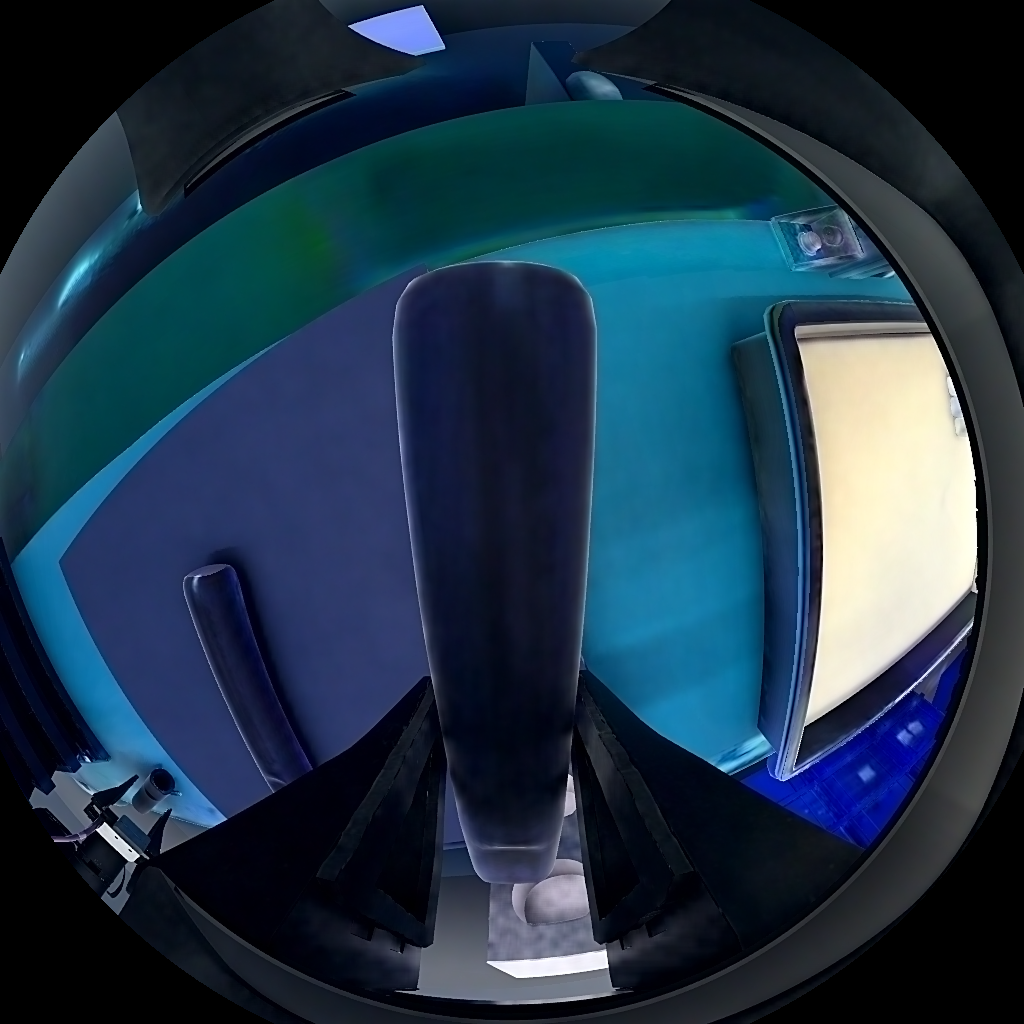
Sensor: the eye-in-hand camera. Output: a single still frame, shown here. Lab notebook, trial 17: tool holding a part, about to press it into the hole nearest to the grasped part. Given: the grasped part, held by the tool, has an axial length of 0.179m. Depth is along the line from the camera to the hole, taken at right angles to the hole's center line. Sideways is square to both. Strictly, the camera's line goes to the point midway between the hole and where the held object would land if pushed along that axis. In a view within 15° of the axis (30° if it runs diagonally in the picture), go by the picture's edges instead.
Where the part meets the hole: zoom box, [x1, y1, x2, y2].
[320, 640, 670, 990]
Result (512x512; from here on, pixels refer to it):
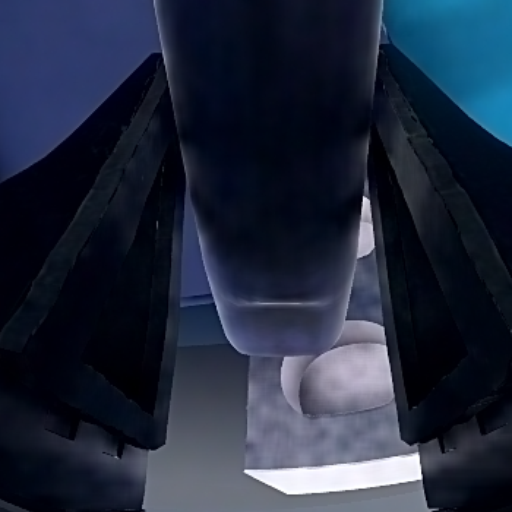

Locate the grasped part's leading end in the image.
(283, 314)

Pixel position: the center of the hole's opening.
(341, 369)

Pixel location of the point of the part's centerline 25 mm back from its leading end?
(281, 279)

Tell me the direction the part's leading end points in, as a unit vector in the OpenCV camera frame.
[0.02, 0.95, 0.31]

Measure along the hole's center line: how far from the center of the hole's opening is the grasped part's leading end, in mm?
15.6 mm

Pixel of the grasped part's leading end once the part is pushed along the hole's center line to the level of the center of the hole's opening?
(298, 335)

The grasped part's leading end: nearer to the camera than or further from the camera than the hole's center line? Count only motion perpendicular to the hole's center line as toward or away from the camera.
Further

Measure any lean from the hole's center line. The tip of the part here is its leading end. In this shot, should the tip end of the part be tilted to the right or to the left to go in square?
It should be tilted to the right.

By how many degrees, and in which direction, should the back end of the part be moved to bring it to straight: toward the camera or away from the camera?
13°, away from the camera

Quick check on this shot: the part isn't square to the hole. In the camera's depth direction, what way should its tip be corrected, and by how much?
Toward the camera, 13°
